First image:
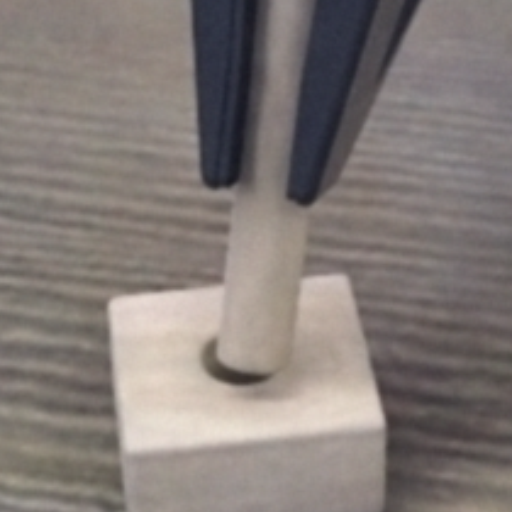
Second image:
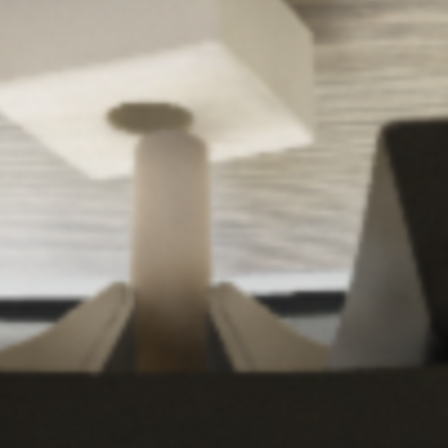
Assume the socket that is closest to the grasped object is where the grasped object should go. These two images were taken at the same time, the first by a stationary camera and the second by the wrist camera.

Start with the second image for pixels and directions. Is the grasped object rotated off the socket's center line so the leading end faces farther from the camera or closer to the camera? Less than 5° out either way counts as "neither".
farther

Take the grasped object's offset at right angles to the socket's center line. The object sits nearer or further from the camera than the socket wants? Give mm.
Further, 3.4 mm.

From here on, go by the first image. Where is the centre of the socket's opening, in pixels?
[243, 354]

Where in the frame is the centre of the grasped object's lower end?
[253, 361]

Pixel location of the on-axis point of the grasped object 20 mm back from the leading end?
[271, 200]

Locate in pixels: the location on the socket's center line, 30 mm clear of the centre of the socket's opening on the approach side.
[238, 152]

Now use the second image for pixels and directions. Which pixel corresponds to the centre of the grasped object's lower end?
[171, 152]

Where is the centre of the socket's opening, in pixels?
[149, 121]

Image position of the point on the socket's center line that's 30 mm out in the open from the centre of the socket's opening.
[145, 370]

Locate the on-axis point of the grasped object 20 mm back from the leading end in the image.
[170, 283]

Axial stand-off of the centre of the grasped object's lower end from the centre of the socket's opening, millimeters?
2.4 mm

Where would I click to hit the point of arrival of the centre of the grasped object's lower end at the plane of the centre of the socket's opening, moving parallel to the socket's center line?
[171, 133]

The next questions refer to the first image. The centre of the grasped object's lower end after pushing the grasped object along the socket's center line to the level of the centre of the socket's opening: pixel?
[253, 377]

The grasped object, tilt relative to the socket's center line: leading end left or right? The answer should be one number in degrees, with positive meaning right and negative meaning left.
-7

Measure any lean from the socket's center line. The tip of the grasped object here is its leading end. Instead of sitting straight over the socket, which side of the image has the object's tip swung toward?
Left
